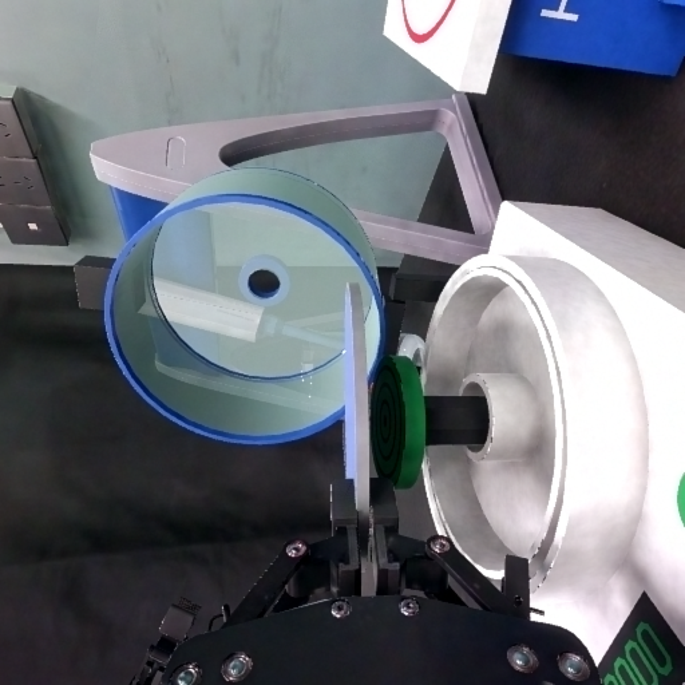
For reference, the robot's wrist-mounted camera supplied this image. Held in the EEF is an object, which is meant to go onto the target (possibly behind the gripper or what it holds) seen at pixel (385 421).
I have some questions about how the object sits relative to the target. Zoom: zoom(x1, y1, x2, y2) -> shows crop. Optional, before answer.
zoom(200, 240, 600, 640)
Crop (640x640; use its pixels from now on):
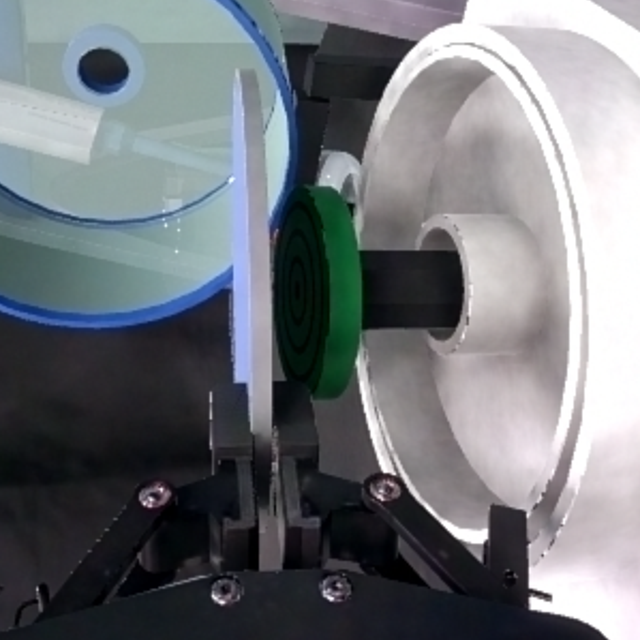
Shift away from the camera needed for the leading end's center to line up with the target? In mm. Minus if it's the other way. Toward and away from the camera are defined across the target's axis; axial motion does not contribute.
4.1
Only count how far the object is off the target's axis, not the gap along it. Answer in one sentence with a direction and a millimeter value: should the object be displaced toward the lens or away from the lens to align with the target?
It should be displaced 4.1 mm away from the lens.
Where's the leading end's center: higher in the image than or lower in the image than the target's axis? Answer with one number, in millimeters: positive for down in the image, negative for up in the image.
-0.1
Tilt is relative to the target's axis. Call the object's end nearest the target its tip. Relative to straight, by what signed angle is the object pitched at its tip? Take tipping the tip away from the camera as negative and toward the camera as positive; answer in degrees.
+9°
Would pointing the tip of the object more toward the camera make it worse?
Yes
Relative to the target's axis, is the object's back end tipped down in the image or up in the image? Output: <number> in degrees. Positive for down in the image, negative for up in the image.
1
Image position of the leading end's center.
(255, 290)
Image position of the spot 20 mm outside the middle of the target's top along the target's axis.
(220, 291)
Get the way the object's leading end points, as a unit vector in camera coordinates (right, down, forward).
[1.00, -0.01, 0.02]
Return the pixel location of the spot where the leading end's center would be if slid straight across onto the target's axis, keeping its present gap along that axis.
(252, 291)
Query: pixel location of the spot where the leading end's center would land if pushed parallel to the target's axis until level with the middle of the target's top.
(301, 290)
